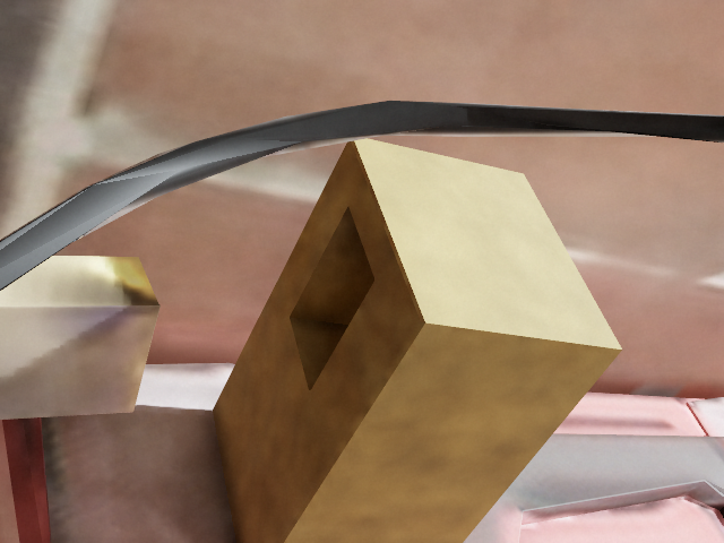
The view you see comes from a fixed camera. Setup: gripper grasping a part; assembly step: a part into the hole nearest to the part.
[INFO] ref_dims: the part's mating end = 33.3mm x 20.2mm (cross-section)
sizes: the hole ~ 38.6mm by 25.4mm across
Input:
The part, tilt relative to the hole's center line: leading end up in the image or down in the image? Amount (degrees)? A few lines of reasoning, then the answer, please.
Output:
Leading end at [137, 335]
30 mm back along its center line: [10, 337]
If it were straight, that would be at [10, 321]
The difference has a component of 16.0 px down in the image
At about 4.32 px/mm, that's 16.0 / 4.32 = 3.7 mm
Its back end leans asin(3.7 / 30) = 7° that way, so its leading end points up in the image
=> up, 7°

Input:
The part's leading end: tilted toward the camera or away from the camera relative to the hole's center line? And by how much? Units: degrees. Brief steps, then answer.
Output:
If it were straight, the part would be seen about 75° from end-on
It's seen about 73° from end-on
Its back end leans 75 - 73 = 2° toward the camera, so its leading end points away from the camera
=> away, 2°

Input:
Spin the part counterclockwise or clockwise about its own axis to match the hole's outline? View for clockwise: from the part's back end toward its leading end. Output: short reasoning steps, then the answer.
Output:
Across its leading end, its midline runs from [124, 387] to [149, 280]
Matched to the hole, that would run from [122, 379] to [152, 288]
So it's rolled about 9° counterclockwise
=> clockwise

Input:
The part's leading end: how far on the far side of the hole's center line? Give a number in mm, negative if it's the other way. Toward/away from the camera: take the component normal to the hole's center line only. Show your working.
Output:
Leading end at [137, 335], hole at [328, 300]
Gap along the axis ≈ 37.4 mm
Pushed straight in, it lands at [276, 351]
Its miss has a component of 44.8 px away from the camera
Scale that way ≈ 1.6 px/mm
Offset = 44.8 / 1.6 = 28.0 mm
=> 28.0

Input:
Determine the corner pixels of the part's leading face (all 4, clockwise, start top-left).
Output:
[139, 257], [160, 305], [134, 413], [116, 362]

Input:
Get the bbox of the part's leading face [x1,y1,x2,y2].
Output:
[116, 257, 160, 413]

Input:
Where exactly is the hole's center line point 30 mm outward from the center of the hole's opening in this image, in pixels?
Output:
[209, 283]

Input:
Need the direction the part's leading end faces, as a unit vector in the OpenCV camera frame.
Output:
[0.87, 0.02, 0.50]
